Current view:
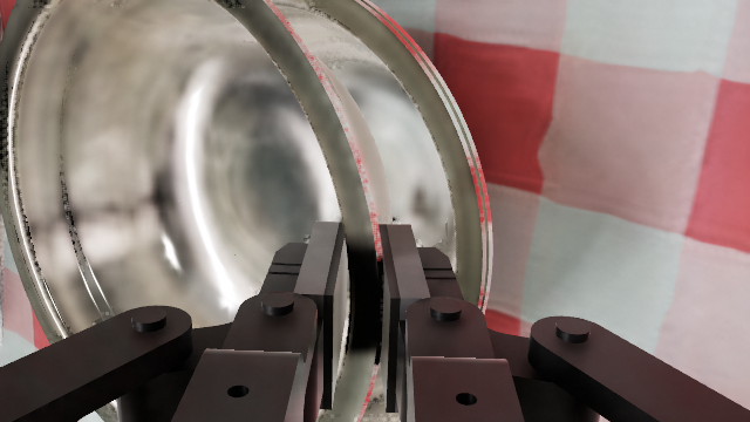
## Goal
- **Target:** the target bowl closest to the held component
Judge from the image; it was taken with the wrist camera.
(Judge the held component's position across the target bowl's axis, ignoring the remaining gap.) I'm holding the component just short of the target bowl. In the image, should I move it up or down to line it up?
down

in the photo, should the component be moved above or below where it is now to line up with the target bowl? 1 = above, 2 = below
2

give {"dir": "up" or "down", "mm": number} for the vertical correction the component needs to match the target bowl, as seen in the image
{"dir": "down", "mm": 6.3}

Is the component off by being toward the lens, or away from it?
Toward the lens, 5.9 mm.
